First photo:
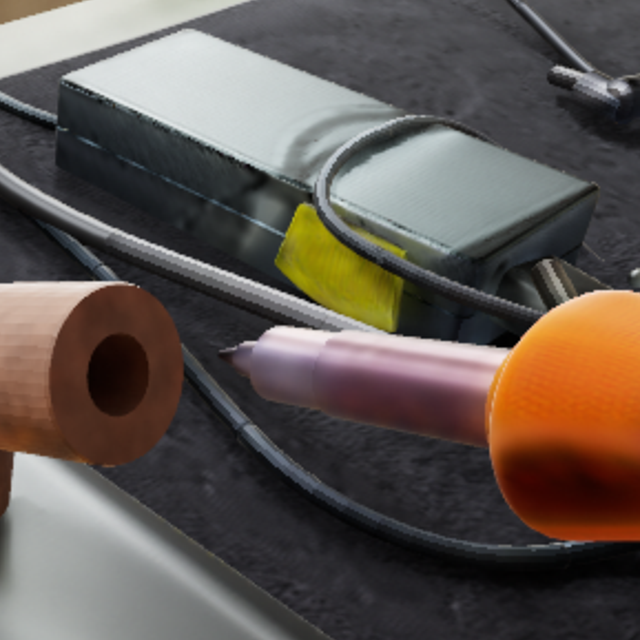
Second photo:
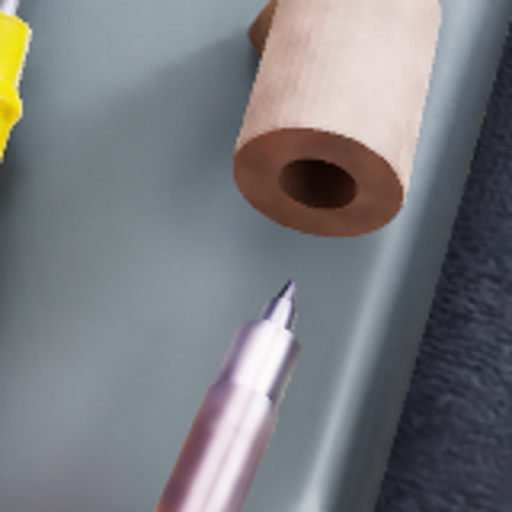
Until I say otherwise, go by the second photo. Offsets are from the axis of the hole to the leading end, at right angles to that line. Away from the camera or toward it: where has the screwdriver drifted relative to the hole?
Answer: Toward it

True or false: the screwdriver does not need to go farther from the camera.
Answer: False

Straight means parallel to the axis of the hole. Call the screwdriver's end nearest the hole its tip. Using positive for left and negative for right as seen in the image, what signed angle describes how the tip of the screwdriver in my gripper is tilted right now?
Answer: -7°

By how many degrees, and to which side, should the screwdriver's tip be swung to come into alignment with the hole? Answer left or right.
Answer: 7 degrees, left

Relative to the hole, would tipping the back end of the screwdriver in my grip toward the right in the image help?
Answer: Yes
